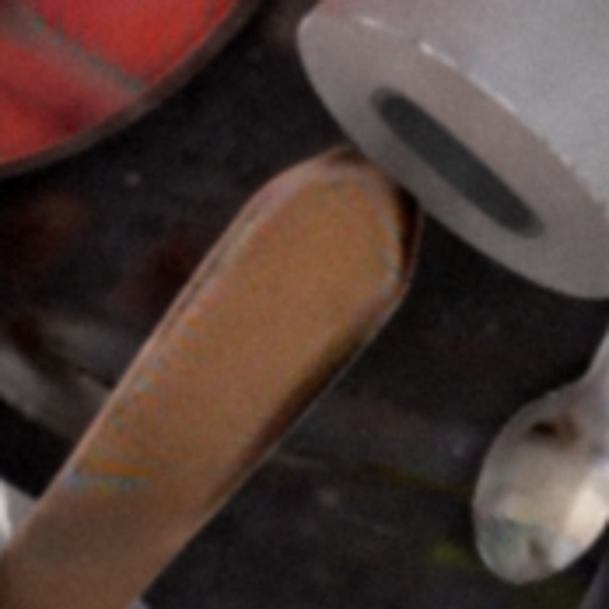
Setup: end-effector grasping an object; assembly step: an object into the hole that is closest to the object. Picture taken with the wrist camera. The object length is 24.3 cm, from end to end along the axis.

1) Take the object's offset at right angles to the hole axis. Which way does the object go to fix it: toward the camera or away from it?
Toward the camera, 11 mm.

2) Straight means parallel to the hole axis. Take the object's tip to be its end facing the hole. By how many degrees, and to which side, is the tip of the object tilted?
3° to the left

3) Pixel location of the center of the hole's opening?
(456, 164)

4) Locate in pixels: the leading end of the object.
(382, 177)

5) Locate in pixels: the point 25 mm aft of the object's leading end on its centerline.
(284, 304)

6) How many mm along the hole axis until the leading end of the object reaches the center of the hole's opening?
6 mm

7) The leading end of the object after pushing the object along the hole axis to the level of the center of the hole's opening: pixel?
(405, 150)

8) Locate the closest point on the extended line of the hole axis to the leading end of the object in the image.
(432, 193)

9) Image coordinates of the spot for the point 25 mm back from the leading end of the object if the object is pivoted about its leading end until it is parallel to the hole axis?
(277, 299)
